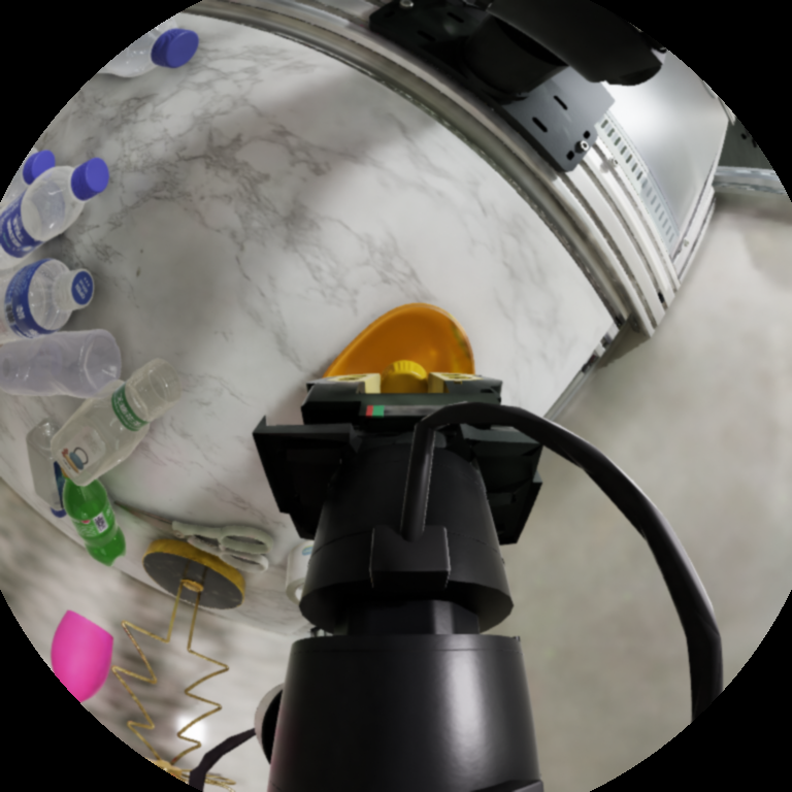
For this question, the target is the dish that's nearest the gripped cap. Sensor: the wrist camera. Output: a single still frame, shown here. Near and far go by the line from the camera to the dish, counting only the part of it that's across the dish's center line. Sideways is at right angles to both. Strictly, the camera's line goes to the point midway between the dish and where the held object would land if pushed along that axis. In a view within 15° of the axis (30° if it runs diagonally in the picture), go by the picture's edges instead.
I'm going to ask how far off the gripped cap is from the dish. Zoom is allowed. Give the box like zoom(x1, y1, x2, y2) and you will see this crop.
zoom(270, 230, 570, 530)
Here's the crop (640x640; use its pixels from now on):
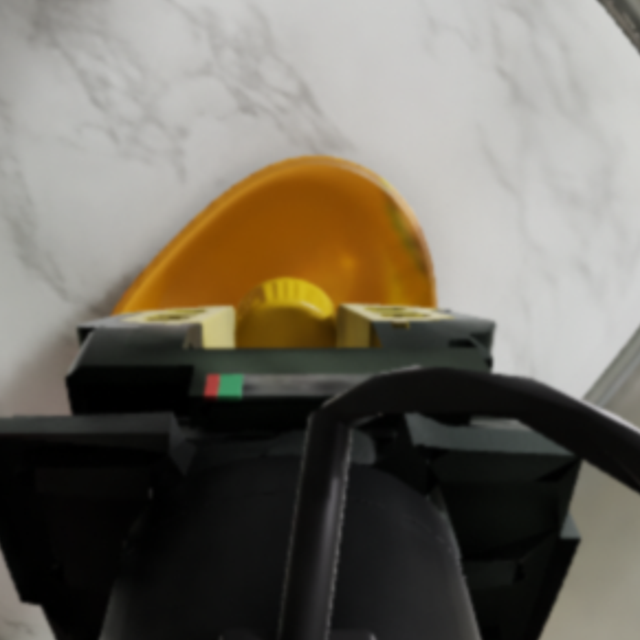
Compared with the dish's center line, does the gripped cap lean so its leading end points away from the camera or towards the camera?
towards
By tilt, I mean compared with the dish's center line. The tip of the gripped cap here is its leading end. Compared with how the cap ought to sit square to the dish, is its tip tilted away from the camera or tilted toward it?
Toward it
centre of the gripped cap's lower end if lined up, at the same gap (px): (288, 345)
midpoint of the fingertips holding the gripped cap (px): (285, 317)
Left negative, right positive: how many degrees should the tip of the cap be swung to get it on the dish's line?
-14°
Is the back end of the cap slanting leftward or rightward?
It slants leftward.
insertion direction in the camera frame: [-0.16, -0.44, 0.88]
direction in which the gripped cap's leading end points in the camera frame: [0.02, -0.61, 0.79]
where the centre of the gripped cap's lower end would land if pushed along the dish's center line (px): (281, 313)
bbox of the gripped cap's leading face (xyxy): [235, 277, 335, 360]
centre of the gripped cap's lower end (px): (285, 320)
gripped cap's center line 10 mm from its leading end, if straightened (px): (292, 334)
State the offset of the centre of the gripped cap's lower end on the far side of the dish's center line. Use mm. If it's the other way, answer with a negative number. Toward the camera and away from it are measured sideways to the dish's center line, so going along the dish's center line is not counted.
-8.0
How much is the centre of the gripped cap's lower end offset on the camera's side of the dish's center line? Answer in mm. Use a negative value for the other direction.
8.0
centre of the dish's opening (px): (284, 337)
